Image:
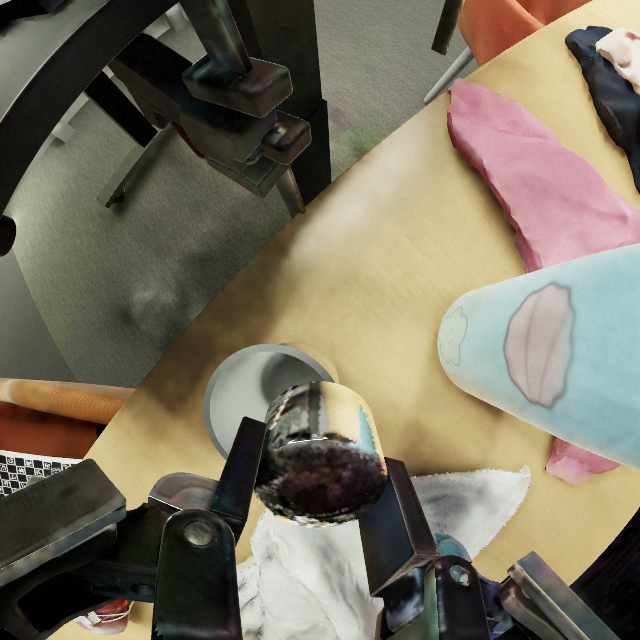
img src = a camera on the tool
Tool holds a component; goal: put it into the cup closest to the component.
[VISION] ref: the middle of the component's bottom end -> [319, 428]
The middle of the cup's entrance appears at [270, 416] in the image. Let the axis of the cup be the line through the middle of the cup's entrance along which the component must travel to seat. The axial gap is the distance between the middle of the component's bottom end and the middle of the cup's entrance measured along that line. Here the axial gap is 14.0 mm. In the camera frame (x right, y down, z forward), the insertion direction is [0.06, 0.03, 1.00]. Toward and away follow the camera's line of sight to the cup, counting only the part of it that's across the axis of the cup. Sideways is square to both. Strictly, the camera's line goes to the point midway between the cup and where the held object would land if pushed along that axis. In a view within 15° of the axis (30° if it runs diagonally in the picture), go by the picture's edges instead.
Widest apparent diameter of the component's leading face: 109 px
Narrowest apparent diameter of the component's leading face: 88 px
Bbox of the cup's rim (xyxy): [210, 351, 336, 474]
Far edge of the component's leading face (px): [296, 464]
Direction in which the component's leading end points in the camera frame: [0.00, -0.27, 0.96]
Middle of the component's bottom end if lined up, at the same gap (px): [262, 426]
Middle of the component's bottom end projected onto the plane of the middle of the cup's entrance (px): [321, 417]
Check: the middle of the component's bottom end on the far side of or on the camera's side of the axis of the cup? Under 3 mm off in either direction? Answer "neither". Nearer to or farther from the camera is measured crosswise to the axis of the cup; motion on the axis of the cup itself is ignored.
Camera's side
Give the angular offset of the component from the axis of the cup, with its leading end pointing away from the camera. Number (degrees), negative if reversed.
-14
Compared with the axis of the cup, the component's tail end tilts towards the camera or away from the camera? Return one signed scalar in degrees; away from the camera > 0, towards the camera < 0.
14
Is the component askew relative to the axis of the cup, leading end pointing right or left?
Left
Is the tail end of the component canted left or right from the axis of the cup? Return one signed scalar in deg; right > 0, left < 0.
10
